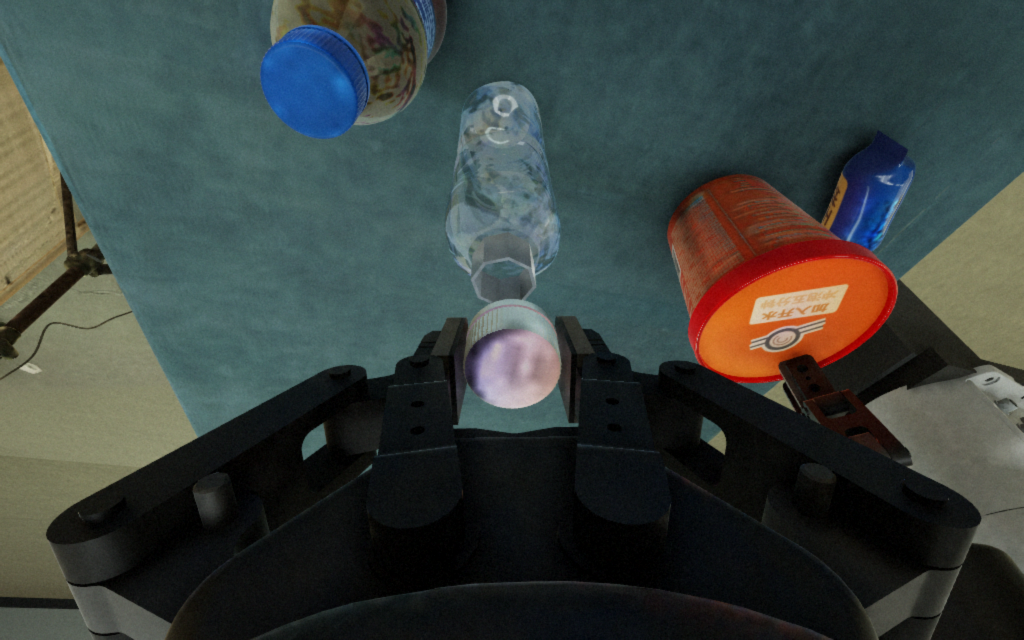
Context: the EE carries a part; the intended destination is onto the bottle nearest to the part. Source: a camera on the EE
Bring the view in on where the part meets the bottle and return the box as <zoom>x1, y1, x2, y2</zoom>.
<zoom>430, 250, 640, 460</zoom>
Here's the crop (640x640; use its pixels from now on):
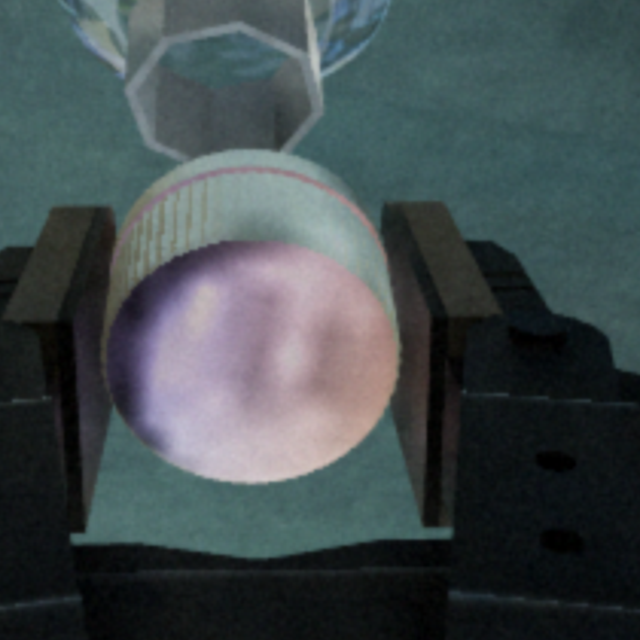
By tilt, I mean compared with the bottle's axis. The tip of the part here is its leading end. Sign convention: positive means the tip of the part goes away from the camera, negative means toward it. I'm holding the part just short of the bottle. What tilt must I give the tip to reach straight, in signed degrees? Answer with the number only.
-18
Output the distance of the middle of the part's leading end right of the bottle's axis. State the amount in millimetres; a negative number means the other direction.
2.6
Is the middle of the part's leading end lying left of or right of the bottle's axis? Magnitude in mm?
2.6 mm right
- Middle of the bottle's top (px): (225, 101)
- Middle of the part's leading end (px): (249, 273)
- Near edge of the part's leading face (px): (247, 148)
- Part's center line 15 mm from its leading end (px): (250, 342)
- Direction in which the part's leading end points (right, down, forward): [-0.01, -0.46, 0.89]
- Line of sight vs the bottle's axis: 41°
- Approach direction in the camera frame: [-0.02, -0.71, 0.70]
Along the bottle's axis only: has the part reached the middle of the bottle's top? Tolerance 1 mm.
No
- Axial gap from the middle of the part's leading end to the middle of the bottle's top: 30.8 mm
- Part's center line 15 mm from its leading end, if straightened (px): (252, 374)
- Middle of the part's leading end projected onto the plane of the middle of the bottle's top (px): (244, 102)
